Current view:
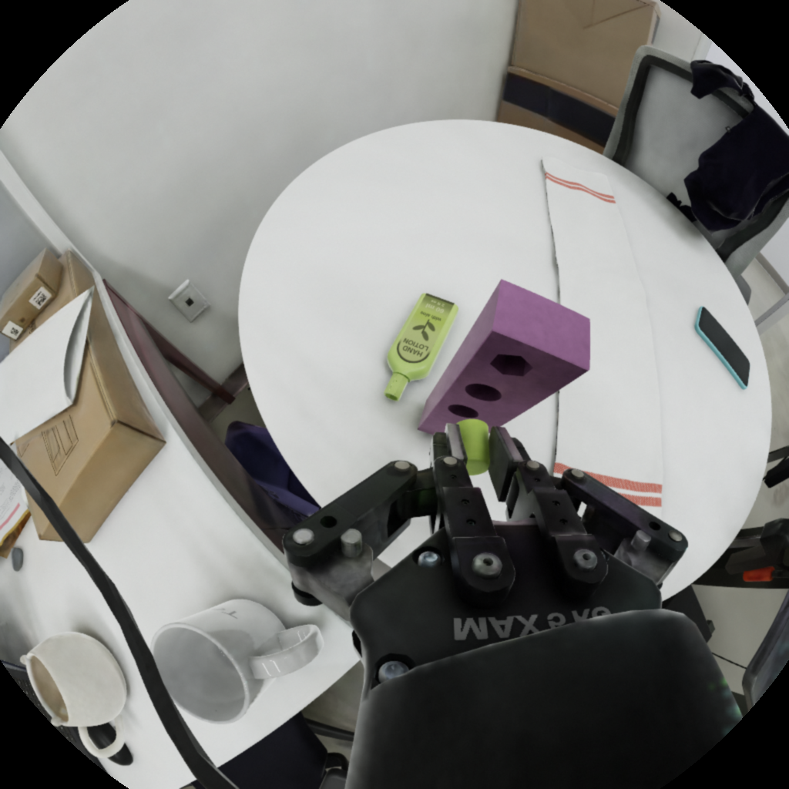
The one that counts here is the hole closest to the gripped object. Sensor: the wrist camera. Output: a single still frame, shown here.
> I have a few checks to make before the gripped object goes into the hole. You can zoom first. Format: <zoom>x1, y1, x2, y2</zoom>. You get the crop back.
<zoom>400, 360, 550, 510</zoom>
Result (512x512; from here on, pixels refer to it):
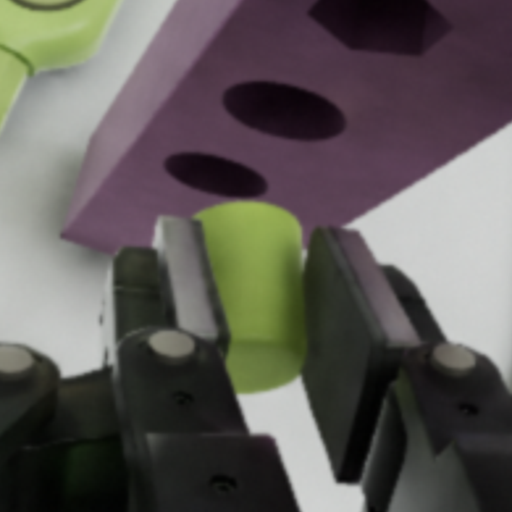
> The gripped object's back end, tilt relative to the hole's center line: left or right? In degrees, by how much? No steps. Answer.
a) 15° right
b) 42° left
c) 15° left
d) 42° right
a
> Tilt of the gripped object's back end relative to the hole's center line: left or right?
right
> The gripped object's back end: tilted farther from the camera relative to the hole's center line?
no
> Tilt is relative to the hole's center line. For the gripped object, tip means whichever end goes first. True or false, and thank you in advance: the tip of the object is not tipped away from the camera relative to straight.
False
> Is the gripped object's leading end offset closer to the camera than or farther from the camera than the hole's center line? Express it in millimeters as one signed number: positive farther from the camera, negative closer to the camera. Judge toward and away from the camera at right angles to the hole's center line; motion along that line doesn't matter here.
4
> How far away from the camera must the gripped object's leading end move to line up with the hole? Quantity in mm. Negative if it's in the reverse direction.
-4
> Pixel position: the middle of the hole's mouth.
(283, 112)
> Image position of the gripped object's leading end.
(240, 234)
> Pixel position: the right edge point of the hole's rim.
(346, 126)
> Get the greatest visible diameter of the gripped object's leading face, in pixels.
122
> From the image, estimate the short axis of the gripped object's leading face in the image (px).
65
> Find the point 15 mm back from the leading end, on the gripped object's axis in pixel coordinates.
(245, 317)
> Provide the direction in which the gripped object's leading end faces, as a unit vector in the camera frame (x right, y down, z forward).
[0.07, -0.78, 0.62]
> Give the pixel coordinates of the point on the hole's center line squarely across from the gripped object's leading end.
(256, 230)
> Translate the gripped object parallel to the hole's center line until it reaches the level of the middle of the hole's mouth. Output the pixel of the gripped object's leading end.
(267, 118)
